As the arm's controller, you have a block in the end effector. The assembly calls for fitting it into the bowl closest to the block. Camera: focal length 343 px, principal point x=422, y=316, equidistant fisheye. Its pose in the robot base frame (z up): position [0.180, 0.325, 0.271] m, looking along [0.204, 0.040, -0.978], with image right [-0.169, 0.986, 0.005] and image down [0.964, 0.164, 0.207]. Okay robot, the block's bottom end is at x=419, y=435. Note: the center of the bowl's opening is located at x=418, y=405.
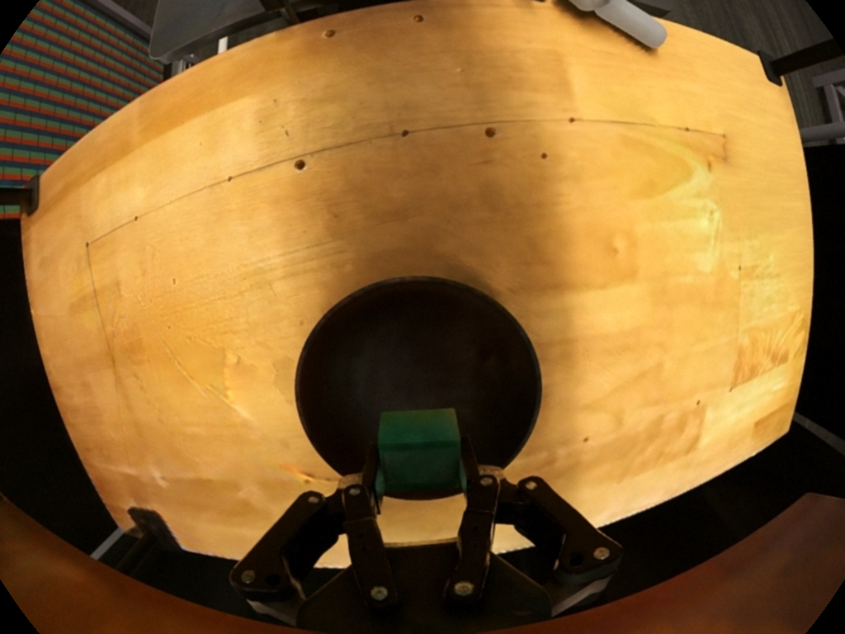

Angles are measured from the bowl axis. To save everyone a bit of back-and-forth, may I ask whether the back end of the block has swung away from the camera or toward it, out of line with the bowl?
Away

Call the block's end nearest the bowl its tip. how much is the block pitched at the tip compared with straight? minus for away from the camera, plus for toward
+8.7°

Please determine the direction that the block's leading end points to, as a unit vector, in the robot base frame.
[-0.14, -0.06, -0.99]

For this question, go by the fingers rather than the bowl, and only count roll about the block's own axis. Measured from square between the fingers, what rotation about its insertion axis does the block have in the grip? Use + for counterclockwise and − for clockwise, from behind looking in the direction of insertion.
-1.9°

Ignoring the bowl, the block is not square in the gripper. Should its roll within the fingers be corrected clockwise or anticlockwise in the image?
Anticlockwise

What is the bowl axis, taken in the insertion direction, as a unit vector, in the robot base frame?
[0.00, 0.00, -1.00]

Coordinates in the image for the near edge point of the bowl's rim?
x=419, y=281

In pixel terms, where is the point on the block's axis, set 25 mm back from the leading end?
x=420, y=466

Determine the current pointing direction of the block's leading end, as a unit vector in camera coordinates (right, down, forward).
[-0.04, -0.35, 0.94]

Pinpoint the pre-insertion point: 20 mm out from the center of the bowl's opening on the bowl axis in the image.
x=418, y=420

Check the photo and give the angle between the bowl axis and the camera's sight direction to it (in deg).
26.8 deg

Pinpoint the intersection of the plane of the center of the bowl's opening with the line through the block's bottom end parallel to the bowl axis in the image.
x=419, y=407

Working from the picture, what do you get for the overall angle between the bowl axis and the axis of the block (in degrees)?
8.9 deg
